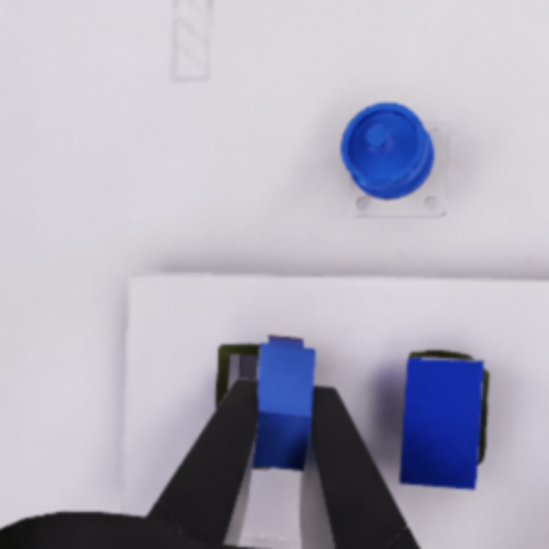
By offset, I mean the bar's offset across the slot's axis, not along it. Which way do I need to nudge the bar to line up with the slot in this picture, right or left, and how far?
Left, 7.7 mm
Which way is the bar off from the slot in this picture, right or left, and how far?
Right, 7.7 mm
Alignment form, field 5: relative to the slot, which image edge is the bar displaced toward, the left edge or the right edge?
Right edge
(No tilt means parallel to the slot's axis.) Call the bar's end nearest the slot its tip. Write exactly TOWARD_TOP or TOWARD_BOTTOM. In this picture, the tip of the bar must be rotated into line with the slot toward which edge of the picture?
TOWARD_BOTTOM
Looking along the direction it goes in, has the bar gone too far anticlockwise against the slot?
No
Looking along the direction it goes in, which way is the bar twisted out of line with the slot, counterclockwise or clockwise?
It's twisted 5° clockwise out of line.
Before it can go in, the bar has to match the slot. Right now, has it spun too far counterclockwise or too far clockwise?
clockwise
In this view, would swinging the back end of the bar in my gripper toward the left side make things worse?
No
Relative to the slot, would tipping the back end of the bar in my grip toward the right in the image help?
No
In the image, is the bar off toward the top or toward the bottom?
Top
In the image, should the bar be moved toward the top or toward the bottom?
Bottom
